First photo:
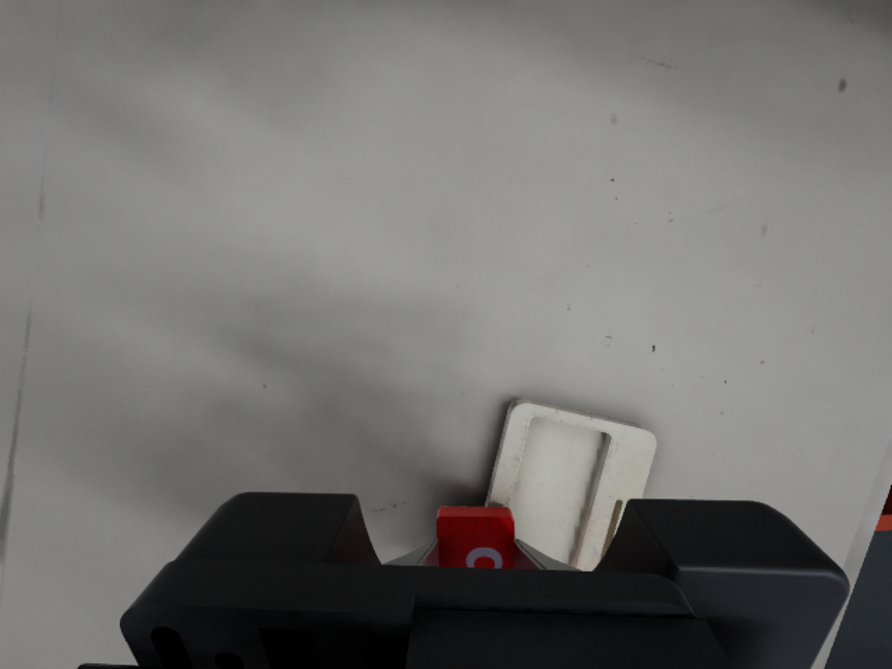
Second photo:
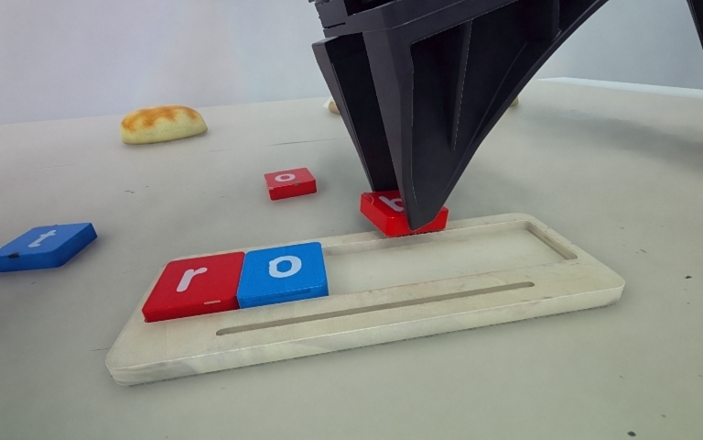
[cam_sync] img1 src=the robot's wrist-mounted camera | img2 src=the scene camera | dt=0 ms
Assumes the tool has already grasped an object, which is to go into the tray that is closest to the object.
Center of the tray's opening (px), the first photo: (542, 538)
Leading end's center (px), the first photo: (475, 544)
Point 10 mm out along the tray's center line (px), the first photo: (547, 555)
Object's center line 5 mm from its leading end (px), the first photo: (475, 551)
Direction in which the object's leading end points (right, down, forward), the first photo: [0.06, 0.04, 1.00]
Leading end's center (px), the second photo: (401, 219)
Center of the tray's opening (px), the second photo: (437, 252)
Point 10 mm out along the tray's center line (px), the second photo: (438, 232)
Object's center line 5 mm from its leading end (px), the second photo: (402, 209)
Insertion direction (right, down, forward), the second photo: [0.06, 0.89, 0.45]
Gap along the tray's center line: 3.4 mm
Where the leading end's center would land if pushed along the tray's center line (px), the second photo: (401, 225)
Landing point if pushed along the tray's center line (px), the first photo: (475, 538)

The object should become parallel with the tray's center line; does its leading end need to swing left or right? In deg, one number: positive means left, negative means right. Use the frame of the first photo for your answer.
-1

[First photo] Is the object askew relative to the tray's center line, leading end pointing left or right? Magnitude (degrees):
Left, 1°

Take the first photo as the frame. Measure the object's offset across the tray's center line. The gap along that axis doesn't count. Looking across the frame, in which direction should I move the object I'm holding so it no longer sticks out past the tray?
To the right.

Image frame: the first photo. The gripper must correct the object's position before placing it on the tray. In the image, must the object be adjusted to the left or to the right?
To the right

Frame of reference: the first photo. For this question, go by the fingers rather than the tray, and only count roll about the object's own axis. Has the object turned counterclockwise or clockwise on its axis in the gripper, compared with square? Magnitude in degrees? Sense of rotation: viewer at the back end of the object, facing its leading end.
Counterclockwise, 1°

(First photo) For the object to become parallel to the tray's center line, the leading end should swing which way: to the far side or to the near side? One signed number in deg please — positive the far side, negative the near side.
-7

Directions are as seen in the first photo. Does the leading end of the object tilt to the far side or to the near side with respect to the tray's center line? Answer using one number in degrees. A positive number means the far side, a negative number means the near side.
7

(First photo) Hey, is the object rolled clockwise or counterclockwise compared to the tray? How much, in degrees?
Counterclockwise, 14°

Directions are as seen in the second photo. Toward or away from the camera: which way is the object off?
Away from the camera

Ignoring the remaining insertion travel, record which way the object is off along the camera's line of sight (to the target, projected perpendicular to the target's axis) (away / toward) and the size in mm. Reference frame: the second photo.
Away, 23.6 mm

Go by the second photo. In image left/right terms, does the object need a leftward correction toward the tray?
No

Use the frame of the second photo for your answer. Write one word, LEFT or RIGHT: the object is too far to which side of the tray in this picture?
LEFT
